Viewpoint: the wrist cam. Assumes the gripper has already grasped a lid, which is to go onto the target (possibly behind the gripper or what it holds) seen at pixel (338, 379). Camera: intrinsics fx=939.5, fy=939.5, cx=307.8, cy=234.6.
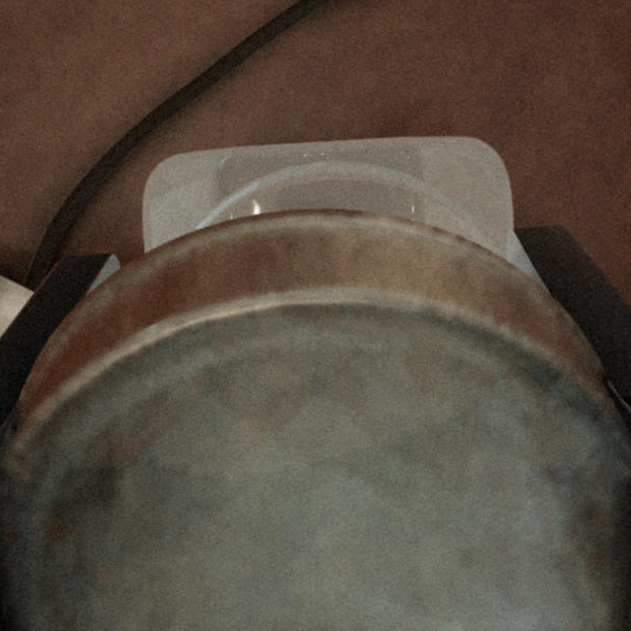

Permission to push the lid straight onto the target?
No. Swing the lid's tail end 2° left and 20° towards the camera, pivoting on its leading end. Move the lid 4.0 mm towards the camera. Then slide it straight on.
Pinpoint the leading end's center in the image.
(315, 481)
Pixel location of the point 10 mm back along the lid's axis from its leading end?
(318, 584)
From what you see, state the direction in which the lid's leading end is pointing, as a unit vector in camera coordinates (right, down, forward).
[-0.01, -0.43, 0.90]
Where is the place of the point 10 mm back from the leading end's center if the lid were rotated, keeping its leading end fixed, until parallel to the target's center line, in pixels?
(313, 538)
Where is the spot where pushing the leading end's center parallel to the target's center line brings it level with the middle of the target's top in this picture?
(318, 422)
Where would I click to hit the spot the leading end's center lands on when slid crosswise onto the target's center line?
(340, 429)
